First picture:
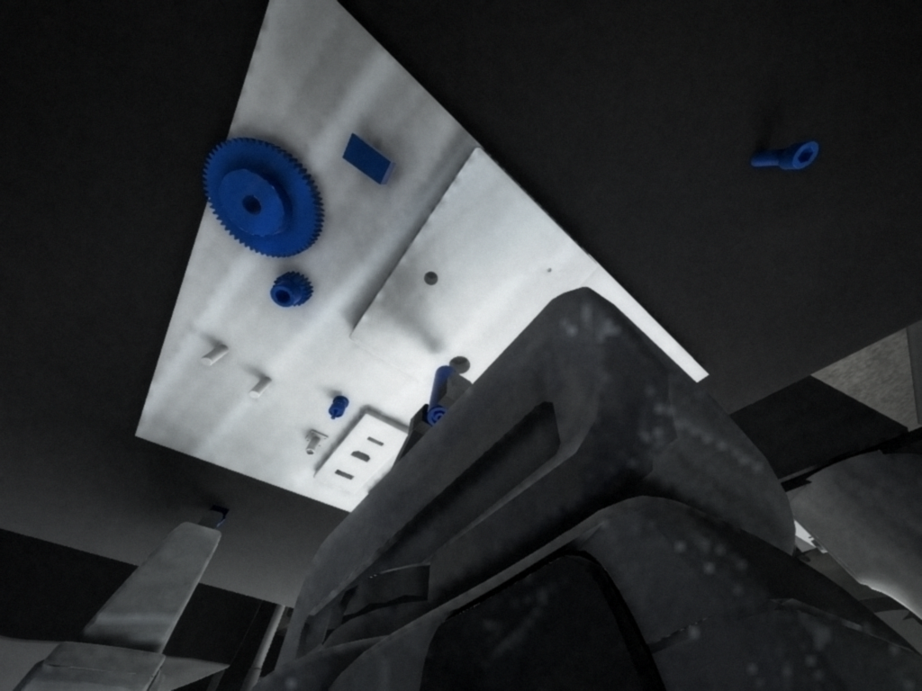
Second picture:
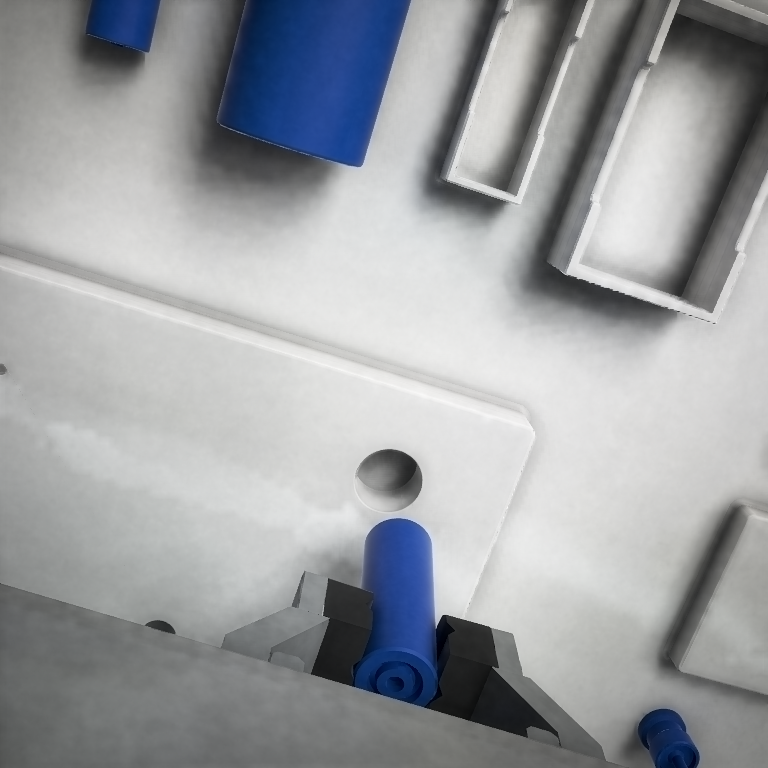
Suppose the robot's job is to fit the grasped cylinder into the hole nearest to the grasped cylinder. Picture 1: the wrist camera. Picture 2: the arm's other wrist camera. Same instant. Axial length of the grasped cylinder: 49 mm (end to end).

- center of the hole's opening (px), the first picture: (459, 365)
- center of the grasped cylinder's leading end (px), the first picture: (446, 374)
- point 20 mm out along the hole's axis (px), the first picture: (460, 380)
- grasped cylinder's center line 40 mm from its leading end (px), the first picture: (441, 408)
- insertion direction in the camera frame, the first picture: [-0.03, -0.51, 0.86]
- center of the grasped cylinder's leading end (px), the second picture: (398, 547)
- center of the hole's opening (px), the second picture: (388, 481)
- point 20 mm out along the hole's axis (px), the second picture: (393, 515)
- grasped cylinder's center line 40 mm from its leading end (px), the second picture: (395, 653)
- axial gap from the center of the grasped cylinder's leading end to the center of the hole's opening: 15 mm
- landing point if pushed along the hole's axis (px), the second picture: (394, 520)
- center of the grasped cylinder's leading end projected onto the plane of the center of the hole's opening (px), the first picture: (446, 363)
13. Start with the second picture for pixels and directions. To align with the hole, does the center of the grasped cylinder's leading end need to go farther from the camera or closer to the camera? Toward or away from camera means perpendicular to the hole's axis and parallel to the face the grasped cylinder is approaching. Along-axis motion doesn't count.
closer
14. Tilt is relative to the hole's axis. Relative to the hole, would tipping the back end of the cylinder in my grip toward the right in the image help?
Yes
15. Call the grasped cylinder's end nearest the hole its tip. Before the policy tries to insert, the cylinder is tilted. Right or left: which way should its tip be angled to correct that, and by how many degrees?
Left, 5 degrees
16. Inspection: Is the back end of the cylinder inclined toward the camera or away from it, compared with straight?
The back end is inclined 4° away from the camera.
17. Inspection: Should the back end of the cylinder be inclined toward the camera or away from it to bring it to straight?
The back end should be inclined 4° toward the camera.
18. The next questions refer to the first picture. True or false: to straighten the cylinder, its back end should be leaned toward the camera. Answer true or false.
false
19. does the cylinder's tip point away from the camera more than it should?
yes
